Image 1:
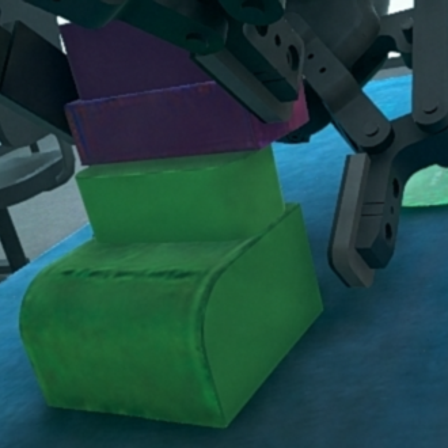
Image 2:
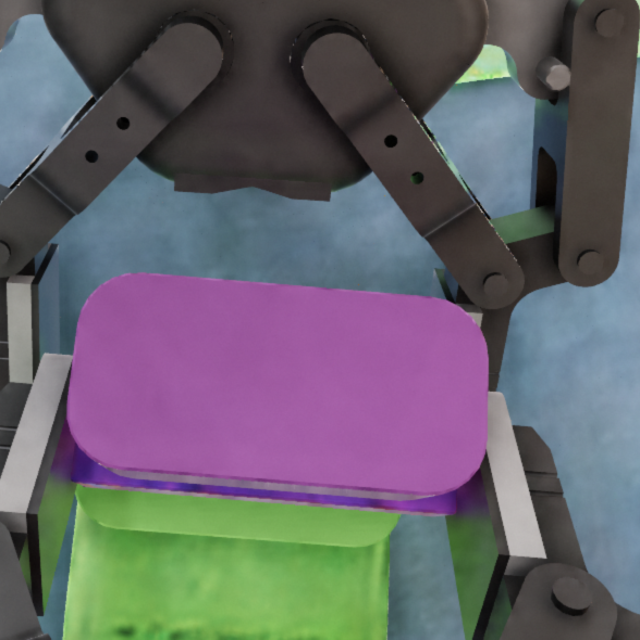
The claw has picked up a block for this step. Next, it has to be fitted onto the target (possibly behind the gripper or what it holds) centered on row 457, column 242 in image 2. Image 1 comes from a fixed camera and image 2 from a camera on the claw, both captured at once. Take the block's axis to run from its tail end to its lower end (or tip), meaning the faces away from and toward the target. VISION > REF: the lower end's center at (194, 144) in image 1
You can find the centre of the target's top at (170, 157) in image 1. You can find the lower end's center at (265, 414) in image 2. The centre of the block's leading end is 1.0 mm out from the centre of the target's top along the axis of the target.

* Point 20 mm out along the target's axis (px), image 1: (152, 90)
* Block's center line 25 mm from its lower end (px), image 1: (172, 61)
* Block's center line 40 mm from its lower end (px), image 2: (277, 383)
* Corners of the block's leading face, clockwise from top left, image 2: (103, 315), (439, 344), (434, 517), (82, 487)
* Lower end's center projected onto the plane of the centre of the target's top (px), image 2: (265, 414)
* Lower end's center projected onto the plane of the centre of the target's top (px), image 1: (195, 148)

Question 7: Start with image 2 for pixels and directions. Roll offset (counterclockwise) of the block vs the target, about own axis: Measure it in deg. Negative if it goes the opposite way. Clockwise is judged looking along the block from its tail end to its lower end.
0

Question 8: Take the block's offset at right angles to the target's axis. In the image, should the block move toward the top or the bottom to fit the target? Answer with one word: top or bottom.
bottom

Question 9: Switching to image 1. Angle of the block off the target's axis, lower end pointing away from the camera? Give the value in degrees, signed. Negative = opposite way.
0

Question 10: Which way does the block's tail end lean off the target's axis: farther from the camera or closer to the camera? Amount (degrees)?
0°

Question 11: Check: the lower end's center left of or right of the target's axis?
Right

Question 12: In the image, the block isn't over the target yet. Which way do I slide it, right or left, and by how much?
Left, 7.8 mm
